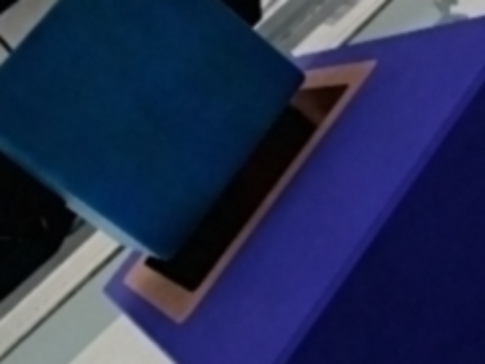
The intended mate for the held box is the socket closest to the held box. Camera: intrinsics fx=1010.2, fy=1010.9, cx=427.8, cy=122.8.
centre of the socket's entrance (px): [239, 179]
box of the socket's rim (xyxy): [142, 82, 352, 295]
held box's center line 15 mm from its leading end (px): [123, 98]

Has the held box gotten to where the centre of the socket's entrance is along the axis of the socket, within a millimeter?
no
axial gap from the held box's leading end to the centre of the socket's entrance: 4.8 mm
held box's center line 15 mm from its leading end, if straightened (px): [124, 97]
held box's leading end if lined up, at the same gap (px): [213, 159]
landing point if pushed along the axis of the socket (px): [238, 187]

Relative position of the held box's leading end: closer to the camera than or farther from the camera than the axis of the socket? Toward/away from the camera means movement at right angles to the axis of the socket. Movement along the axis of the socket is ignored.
closer

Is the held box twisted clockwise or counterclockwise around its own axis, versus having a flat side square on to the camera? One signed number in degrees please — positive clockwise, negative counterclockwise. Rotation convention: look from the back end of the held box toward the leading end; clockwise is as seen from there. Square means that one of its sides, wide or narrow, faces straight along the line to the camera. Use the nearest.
-9

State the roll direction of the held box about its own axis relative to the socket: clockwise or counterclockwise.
counterclockwise
